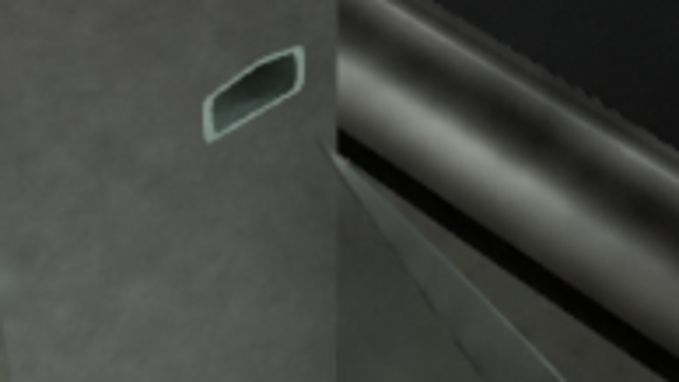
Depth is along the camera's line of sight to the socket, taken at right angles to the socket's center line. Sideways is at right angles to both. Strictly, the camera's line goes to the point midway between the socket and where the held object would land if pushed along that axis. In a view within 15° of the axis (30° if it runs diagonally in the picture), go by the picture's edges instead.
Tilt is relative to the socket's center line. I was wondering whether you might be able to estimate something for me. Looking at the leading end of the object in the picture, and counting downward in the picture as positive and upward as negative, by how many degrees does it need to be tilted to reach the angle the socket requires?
+11°
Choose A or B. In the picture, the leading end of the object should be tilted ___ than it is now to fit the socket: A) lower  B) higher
A
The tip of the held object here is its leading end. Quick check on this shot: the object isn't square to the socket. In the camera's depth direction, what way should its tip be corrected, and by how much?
Away from the camera, 16°
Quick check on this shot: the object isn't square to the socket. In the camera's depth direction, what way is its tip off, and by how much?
Toward the camera, 16°
